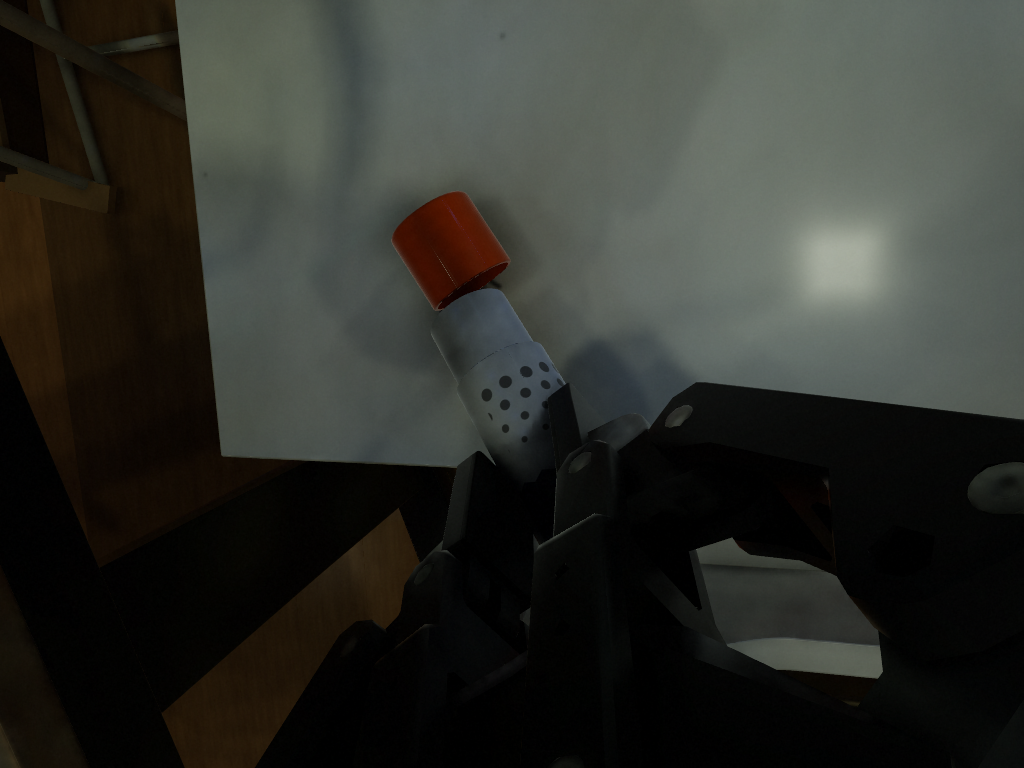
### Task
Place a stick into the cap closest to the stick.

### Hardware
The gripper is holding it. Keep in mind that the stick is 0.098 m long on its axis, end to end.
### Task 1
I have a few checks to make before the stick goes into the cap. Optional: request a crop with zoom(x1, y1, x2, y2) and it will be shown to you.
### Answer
zoom(320, 160, 670, 510)
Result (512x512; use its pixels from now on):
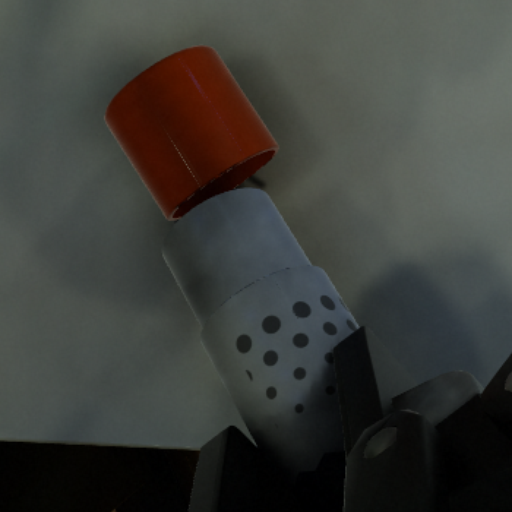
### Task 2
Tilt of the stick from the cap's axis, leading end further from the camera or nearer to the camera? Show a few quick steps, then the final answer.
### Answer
If it were straight, the stick would be seen about 84° from end-on
It's seen about 63° from end-on
Its tail end leans 84 - 63 = 21° nearer to the camera, so its leading end points further from the camera
Final answer: further
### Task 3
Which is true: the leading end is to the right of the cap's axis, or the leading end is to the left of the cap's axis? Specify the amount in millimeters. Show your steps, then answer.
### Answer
Leading end at (217, 228), cap at (223, 184)
Gap along the axis ≈ 7.7 mm
Pushed straight in, it lands at (195, 194)
Its miss has a component of 29.3 px to the left
Scale that way ≈ 5.06 px/mm
Offset = 29.3 / 5.06 = 5.8 mm
Final answer: left, 5.8 mm
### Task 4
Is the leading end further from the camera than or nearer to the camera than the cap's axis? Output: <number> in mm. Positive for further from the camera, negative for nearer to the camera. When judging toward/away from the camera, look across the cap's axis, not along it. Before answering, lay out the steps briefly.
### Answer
Leading end at (217, 228), cap at (223, 184)
Gap along the axis ≈ 7.7 mm
Pushed straight in, it lands at (195, 194)
Its miss has a component of 7.0 px nearer to the camera
Scale that way ≈ 0.73 px/mm
Offset = 7.0 / 0.73 = 9.6 mm
Final answer: -9.6
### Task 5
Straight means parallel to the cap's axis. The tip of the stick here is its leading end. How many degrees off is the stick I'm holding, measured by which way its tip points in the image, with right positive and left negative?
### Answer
2°
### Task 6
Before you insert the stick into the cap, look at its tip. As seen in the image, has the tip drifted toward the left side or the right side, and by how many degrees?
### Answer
The right side, 2 degrees
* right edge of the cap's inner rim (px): (275, 151)
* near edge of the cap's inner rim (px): (219, 176)
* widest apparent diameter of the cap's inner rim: 122 px
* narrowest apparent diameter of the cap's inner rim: 17 px
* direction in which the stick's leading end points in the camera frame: [-0.47, -0.81, 0.34]
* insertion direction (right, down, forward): [-0.54, -0.84, -0.02]
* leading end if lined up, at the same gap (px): (244, 216)
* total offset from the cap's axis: 11.2 mm
